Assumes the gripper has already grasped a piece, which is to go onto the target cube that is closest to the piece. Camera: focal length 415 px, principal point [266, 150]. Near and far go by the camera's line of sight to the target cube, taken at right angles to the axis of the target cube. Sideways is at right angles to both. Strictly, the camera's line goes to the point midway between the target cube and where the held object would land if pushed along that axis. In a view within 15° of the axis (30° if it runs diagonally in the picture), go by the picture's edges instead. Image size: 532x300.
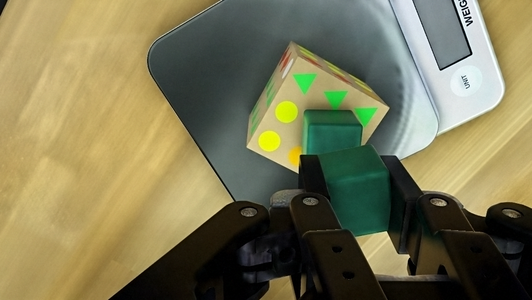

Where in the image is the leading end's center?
[345, 176]
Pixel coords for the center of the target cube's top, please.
[334, 150]
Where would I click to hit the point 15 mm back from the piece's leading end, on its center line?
[352, 193]
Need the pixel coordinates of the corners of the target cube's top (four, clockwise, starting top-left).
[308, 124], [363, 125], [358, 175], [305, 174]
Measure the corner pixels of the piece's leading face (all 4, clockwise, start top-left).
[309, 154], [372, 141], [379, 196], [320, 208]
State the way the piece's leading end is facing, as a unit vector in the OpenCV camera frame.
[0.01, -0.39, 0.92]
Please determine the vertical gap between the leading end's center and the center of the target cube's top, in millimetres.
26.8
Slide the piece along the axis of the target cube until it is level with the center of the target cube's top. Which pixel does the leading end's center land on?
[334, 151]
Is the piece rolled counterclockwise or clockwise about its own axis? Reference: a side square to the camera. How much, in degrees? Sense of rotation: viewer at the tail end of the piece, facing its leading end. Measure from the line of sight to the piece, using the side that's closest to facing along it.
10.0° clockwise
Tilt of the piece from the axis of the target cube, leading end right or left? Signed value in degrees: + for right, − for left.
+0.8
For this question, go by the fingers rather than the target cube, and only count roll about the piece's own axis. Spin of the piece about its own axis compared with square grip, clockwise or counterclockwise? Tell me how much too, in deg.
13.1° counterclockwise
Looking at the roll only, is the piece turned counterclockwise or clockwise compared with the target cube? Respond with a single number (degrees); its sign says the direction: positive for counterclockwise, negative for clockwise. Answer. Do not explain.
+13.8
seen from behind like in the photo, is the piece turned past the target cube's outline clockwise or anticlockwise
anticlockwise
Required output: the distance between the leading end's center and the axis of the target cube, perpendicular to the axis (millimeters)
0.6
